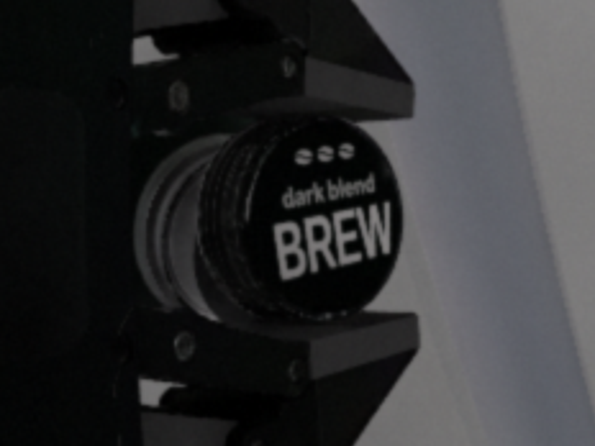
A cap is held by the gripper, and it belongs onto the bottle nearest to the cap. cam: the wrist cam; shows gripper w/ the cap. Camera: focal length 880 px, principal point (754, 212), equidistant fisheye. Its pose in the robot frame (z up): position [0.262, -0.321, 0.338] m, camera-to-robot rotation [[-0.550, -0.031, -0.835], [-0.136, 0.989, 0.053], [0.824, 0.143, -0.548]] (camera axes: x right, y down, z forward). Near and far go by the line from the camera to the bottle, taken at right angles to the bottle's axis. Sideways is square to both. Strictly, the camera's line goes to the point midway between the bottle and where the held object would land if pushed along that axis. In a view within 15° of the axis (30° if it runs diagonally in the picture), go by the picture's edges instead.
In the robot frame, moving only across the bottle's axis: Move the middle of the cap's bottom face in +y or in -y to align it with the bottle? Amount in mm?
+y, 7.9 mm
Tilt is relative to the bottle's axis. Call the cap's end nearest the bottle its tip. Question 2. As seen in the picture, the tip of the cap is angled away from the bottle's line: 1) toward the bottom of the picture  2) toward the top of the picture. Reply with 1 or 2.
1
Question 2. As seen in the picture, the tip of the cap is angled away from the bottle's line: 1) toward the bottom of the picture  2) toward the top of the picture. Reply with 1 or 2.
1
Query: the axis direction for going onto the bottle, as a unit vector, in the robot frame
[0.00, 0.00, -1.00]
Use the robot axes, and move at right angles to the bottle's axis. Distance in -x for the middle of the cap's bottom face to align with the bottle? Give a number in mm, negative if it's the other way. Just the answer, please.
2.0
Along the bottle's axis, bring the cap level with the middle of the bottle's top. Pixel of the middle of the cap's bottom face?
(263, 213)
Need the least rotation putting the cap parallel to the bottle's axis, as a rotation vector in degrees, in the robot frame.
[-10, 6, 0]
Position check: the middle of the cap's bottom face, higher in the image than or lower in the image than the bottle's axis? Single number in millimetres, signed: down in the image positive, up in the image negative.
-6.9
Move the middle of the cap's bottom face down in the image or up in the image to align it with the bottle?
Down
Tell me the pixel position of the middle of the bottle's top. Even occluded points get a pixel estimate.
(269, 253)
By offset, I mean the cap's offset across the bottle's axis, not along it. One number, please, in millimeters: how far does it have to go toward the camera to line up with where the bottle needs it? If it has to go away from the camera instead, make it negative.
-4.4 mm
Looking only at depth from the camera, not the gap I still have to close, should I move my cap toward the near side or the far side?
Toward the far side.
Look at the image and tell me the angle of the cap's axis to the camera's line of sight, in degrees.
31.7°
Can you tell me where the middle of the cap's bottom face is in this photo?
(278, 219)
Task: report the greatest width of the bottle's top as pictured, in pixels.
167 px
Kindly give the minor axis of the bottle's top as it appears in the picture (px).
142 px
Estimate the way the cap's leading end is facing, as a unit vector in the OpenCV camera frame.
[-0.89, 0.02, 0.46]
